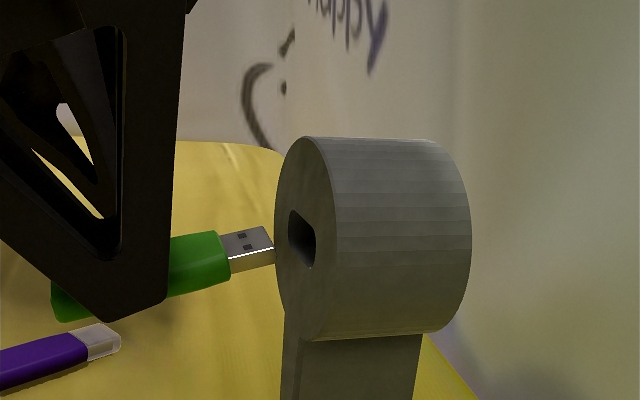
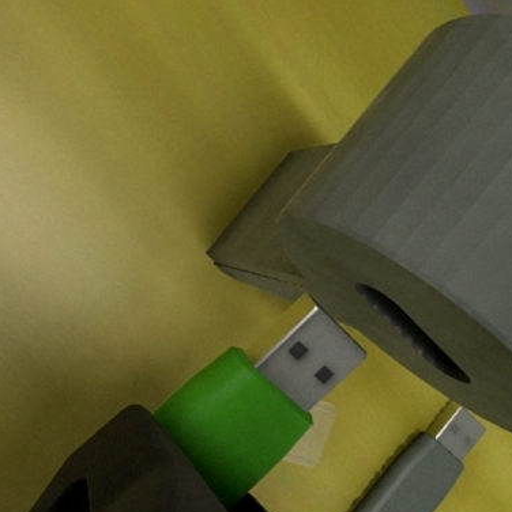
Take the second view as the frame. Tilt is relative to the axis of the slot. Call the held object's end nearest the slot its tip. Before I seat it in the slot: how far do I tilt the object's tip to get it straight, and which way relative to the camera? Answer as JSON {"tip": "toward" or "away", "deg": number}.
{"tip": "away", "deg": 11}
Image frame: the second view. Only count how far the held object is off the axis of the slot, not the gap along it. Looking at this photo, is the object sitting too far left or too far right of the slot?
It's sitting too far left.
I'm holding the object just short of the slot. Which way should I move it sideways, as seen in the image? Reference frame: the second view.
Right.
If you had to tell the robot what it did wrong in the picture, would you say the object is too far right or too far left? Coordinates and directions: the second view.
I'd say it's too far left.
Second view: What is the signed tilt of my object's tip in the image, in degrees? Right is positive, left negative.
8°
